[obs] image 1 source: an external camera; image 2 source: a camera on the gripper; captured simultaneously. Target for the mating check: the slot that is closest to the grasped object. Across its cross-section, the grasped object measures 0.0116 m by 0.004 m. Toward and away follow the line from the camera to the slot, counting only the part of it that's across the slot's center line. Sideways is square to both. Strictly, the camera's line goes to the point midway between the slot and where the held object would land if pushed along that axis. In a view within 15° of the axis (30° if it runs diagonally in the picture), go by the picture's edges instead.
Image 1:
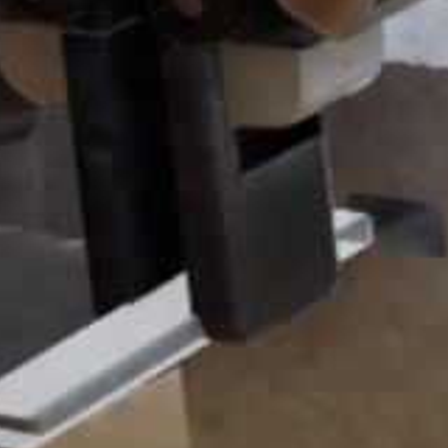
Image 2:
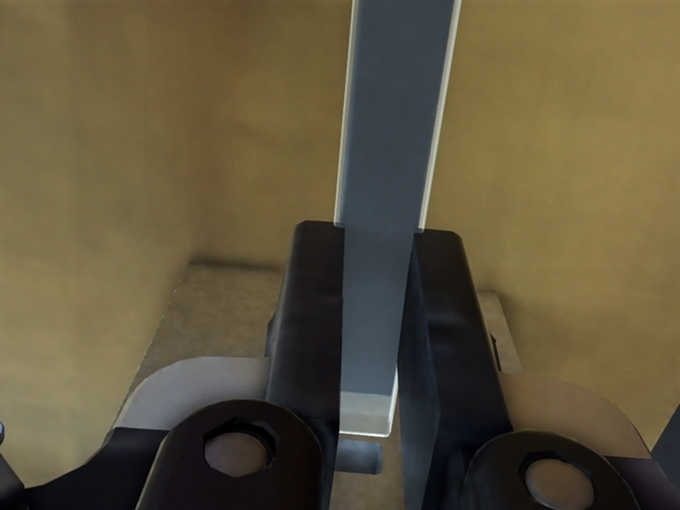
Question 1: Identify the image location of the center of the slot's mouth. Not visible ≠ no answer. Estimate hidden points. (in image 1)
(396, 225)

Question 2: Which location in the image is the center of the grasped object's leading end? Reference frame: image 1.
(335, 221)

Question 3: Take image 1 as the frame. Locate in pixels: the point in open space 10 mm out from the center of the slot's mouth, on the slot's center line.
(351, 251)

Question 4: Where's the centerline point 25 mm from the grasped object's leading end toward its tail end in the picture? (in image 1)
(216, 293)

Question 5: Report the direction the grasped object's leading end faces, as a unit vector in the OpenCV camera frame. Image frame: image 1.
[0.52, -0.35, 0.78]

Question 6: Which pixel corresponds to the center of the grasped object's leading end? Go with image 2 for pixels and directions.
(353, 426)

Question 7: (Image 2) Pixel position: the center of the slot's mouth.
(339, 454)

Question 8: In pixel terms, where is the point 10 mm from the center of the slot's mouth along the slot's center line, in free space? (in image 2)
(345, 411)

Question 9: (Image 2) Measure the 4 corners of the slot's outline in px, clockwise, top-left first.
(298, 435), (381, 442), (383, 475), (294, 467)

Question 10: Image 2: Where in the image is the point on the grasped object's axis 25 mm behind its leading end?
(369, 293)

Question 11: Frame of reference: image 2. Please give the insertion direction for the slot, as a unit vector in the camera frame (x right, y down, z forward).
[-0.09, 0.86, 0.50]

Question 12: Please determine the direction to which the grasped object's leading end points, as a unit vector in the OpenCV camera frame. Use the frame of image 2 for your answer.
[-0.08, 0.87, 0.48]

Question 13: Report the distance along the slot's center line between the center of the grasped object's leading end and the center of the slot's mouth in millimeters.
11.0 mm

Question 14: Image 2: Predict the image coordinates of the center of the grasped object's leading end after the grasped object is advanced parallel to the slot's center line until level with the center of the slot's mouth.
(346, 474)

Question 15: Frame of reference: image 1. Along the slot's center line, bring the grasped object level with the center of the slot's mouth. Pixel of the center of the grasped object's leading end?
(385, 193)

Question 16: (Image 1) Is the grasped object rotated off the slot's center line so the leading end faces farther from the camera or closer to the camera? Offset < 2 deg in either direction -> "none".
none

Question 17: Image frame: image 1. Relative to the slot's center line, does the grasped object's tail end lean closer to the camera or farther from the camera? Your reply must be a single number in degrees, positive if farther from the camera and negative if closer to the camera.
0

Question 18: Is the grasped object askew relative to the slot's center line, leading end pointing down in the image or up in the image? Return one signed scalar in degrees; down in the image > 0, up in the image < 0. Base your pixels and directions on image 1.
-1

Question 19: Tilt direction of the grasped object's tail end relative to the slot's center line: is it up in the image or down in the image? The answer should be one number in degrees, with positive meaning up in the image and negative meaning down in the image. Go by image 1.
-1

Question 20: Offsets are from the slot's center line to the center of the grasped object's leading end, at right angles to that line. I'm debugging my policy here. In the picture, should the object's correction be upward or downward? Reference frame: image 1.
Downward

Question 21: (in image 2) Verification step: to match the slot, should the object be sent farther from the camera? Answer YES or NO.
YES

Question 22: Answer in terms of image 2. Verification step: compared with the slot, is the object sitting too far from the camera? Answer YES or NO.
NO
